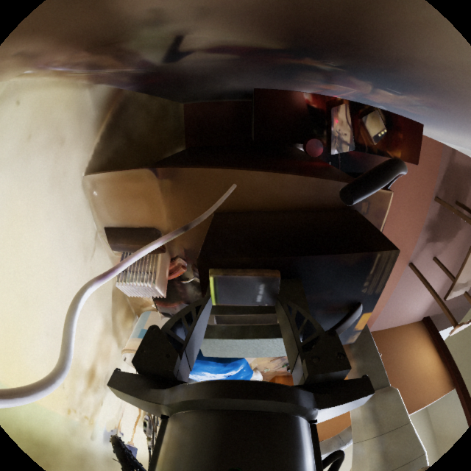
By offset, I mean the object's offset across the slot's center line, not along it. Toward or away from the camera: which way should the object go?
Toward the camera
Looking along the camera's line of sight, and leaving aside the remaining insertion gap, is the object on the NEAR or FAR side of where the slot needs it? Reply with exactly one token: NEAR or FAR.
FAR
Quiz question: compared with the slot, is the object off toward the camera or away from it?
Away from it
